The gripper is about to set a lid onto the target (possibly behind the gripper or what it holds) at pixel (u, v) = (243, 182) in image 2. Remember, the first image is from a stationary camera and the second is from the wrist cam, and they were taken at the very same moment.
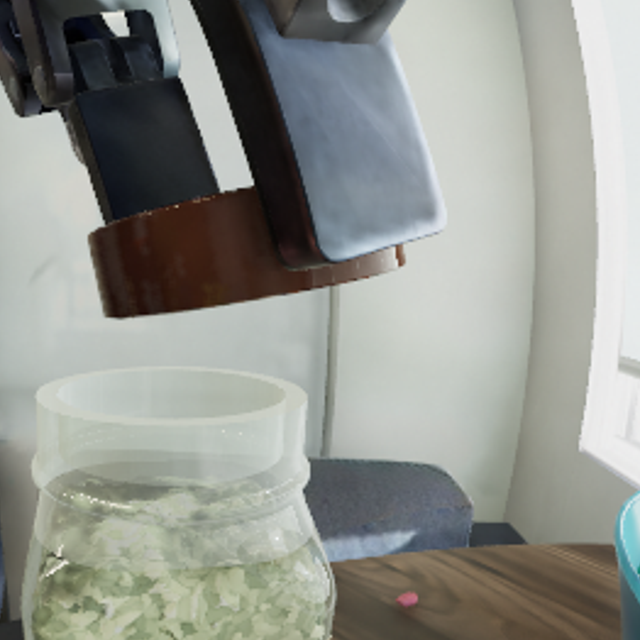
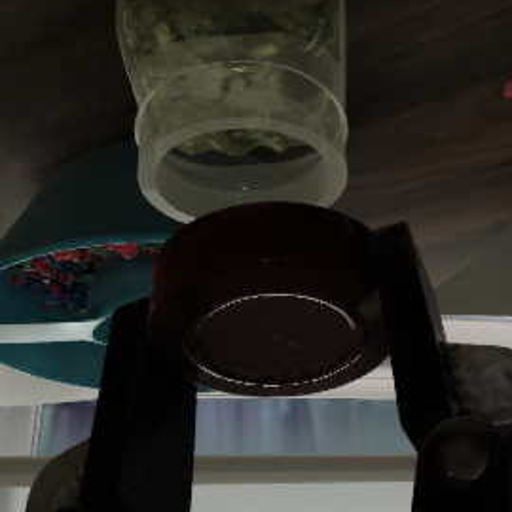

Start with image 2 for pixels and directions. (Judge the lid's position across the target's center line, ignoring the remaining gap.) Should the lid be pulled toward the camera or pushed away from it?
pulled

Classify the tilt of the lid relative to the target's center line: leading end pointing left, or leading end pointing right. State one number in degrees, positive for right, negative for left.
1

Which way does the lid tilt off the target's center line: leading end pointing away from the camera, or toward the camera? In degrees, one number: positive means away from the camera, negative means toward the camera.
12

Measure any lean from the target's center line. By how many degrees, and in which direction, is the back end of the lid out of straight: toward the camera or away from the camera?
12°, toward the camera

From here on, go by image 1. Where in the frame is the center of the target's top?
[171, 389]

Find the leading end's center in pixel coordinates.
[254, 286]

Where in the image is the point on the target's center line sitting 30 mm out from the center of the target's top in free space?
[169, 171]

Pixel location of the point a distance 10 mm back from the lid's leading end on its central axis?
[240, 218]

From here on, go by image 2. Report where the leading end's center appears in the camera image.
[273, 282]

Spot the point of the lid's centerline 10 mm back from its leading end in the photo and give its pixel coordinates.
[274, 328]

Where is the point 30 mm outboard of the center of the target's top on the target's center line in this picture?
[245, 340]

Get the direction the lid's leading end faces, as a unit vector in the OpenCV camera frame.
[-0.03, -0.74, 0.68]

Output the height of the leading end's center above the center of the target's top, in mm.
14.2 mm

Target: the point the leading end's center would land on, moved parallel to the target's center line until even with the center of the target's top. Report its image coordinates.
[270, 216]

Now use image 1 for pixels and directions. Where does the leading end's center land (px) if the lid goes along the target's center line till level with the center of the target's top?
[252, 382]

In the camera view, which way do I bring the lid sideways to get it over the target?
To the left

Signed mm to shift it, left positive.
11.7 mm
